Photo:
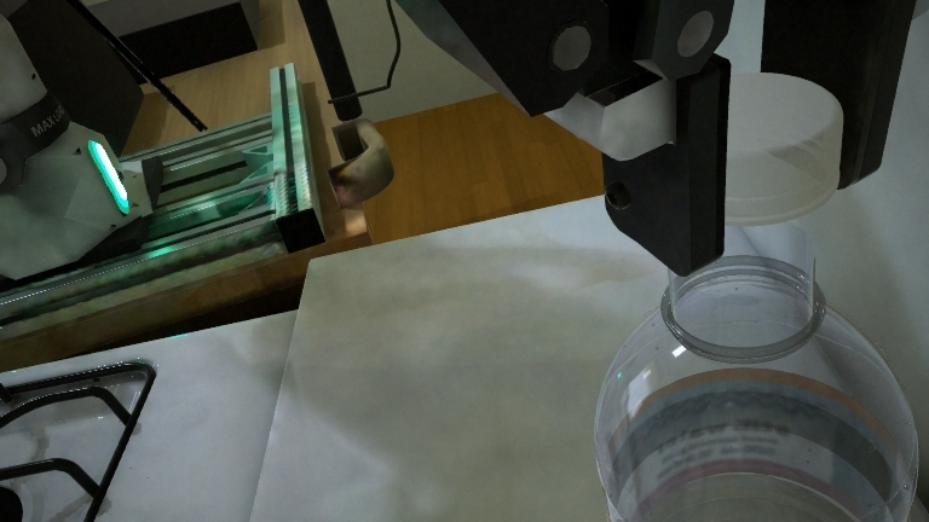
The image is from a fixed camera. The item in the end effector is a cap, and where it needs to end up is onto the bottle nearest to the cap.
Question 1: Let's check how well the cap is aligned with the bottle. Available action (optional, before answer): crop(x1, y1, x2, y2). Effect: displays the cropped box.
crop(509, 40, 929, 460)
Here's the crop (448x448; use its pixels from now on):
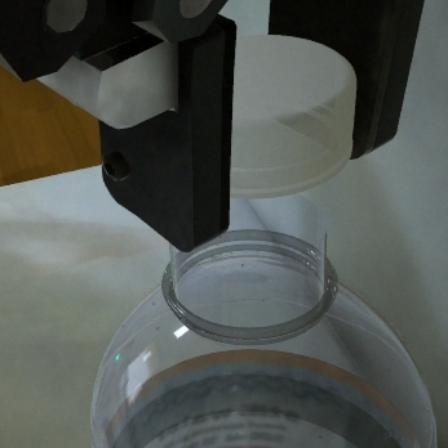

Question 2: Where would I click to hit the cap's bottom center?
x=250, y=145

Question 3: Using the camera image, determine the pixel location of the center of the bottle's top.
x=246, y=275

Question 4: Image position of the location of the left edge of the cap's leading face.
x=155, y=147

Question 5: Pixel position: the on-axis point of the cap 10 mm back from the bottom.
x=252, y=88

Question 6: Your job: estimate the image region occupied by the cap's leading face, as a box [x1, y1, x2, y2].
[155, 98, 352, 199]

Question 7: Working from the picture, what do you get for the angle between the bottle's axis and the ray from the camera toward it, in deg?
51 deg

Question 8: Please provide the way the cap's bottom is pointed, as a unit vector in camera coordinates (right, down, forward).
[0.19, 0.78, 0.60]

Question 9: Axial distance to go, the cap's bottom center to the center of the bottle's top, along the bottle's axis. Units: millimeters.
25 mm

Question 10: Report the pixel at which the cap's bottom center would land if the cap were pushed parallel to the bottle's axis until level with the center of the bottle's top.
x=254, y=271

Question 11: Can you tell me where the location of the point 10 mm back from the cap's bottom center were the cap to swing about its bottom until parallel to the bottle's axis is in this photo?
x=248, y=87

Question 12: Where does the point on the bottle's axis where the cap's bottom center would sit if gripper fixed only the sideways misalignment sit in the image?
x=241, y=149

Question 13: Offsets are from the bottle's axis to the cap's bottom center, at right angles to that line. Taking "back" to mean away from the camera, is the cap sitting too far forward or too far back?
too far back

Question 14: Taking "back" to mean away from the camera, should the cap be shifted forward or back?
forward

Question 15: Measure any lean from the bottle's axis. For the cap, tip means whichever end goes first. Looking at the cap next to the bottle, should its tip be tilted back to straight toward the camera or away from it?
Its tip should be tilted back toward the camera.

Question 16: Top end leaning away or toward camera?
toward

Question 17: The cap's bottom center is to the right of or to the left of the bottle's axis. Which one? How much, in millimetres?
Right, 1 mm

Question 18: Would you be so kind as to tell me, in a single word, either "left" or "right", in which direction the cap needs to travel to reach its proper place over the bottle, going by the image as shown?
left

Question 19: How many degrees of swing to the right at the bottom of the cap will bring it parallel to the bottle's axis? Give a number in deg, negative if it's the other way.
+3

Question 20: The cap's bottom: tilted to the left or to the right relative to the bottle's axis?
Left
